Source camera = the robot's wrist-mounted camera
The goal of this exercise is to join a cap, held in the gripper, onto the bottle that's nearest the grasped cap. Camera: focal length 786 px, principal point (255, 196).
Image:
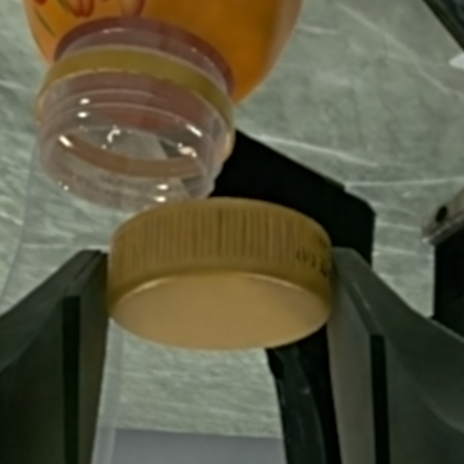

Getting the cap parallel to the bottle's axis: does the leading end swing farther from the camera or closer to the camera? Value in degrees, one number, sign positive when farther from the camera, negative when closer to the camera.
-2
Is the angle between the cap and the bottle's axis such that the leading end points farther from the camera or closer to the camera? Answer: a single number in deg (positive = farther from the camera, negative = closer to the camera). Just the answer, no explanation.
2
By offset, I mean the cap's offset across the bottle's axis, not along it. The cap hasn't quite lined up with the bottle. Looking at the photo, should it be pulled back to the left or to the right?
It should be pulled back to the left.
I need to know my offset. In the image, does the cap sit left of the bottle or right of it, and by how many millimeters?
Right of it, 20 mm
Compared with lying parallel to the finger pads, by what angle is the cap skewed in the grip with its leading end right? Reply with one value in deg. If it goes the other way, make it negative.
0
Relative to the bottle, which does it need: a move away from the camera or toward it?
away
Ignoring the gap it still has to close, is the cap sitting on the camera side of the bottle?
Yes
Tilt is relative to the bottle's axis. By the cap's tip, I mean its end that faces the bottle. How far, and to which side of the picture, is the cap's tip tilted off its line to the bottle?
5° to the left
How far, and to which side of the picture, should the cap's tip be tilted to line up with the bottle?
5° to the right
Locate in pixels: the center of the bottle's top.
(126, 174)
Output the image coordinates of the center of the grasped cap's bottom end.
(220, 251)
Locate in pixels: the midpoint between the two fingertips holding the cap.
(221, 245)
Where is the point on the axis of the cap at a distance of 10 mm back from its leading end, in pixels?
(220, 302)
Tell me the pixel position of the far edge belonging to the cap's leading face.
(208, 293)
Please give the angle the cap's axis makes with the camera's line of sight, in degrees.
65 deg
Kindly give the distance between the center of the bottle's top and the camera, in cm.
15.7 cm
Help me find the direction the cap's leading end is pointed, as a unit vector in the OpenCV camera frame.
[-0.01, -0.87, 0.49]
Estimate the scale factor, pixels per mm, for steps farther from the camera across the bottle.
2.5
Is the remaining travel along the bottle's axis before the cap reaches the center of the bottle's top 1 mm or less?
no
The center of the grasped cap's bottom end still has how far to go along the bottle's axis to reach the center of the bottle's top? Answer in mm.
16 mm
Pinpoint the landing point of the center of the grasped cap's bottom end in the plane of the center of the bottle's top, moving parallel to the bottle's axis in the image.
(229, 175)
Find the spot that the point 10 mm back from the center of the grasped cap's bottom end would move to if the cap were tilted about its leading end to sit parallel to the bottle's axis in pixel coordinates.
(214, 302)
